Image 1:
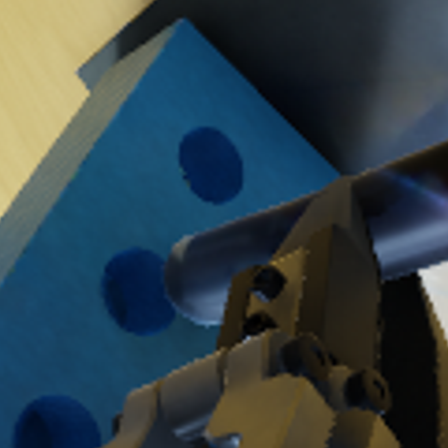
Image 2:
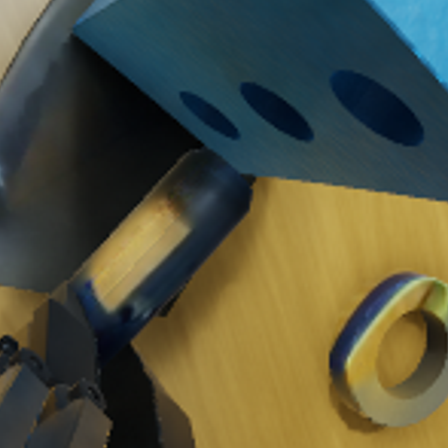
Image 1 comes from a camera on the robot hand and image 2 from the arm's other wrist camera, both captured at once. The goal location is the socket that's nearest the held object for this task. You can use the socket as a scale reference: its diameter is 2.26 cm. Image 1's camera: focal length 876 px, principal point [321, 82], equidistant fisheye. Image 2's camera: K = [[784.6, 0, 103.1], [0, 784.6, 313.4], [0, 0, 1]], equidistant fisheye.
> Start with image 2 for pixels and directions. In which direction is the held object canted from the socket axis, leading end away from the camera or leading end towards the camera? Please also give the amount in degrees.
2.7° towards
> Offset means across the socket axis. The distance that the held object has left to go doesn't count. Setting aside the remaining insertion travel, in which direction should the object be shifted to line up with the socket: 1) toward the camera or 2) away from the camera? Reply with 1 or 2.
2
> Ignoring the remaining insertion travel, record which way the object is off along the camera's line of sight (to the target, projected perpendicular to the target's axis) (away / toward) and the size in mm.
Toward, 2 mm
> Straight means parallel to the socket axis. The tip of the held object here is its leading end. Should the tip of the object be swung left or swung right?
It should be swung left.
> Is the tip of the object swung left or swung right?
It's swung right.
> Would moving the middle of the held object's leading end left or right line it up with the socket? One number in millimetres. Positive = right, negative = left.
1
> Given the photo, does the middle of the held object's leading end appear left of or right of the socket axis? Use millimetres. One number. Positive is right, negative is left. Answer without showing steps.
-1
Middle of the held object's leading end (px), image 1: [189, 284]
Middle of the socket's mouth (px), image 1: [141, 291]
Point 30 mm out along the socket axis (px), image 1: [215, 268]
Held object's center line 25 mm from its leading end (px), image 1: [267, 260]
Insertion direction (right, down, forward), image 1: [-0.69, 0.35, 0.63]
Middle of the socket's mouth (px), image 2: [276, 112]
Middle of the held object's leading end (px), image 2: [228, 170]
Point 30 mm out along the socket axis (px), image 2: [204, 207]
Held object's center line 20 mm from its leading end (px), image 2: [172, 230]
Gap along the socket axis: 19 mm
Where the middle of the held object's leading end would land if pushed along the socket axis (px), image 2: [275, 109]
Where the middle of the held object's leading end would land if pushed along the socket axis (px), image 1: [143, 298]
